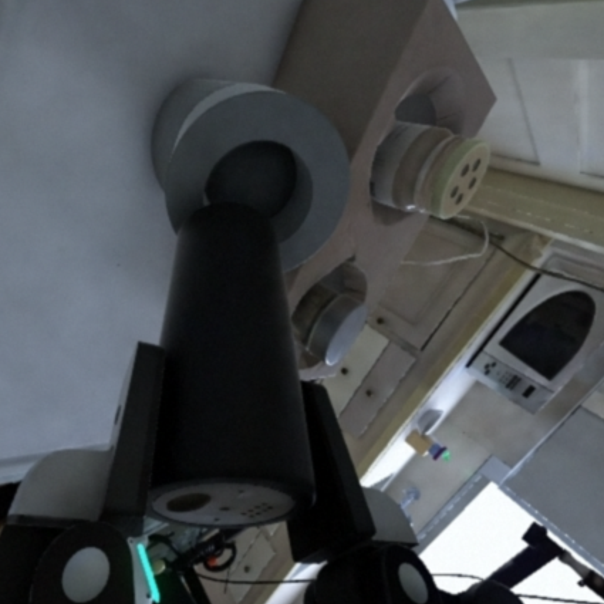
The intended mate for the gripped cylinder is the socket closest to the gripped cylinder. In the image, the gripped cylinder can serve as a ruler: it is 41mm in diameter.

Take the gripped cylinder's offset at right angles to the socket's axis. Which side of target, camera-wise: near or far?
Far.

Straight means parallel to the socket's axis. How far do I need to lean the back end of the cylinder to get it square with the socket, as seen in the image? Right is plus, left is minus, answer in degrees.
5.4°

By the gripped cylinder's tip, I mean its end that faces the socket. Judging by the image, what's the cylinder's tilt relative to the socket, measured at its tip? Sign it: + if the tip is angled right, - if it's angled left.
5.4°

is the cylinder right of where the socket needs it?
no

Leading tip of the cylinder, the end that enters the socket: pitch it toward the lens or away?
Away

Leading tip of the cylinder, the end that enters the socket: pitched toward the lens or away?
Toward the lens
